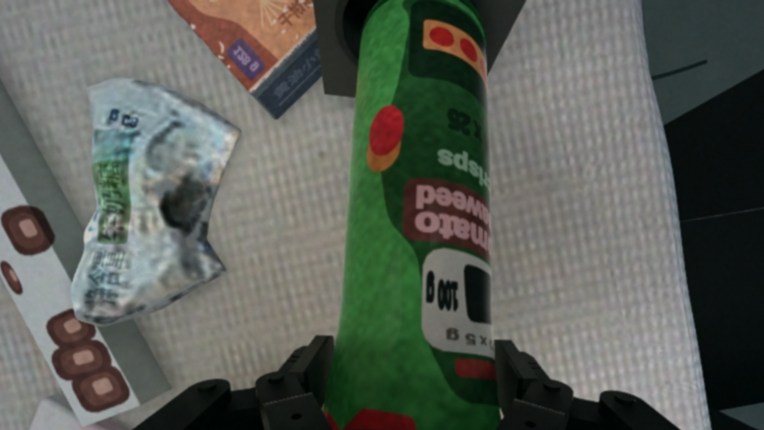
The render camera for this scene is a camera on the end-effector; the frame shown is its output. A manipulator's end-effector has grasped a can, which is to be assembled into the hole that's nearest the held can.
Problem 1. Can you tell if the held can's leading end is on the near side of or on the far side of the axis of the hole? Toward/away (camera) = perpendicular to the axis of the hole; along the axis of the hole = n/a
Far side
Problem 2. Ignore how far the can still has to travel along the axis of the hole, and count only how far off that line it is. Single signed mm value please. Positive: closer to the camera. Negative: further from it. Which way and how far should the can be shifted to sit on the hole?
3.3
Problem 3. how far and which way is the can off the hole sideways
9.0 mm right
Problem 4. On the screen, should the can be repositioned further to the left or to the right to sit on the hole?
It should be repositioned further to the left.
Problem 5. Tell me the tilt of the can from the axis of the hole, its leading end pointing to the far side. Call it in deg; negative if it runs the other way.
9
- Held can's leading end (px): (422, 49)
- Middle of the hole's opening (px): (406, 34)
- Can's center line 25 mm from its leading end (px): (421, 85)
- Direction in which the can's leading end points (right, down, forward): [0.04, -0.96, 0.28]
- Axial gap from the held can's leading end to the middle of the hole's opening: 5.8 mm
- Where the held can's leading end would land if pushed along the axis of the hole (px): (422, 39)
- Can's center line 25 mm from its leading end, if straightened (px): (422, 91)
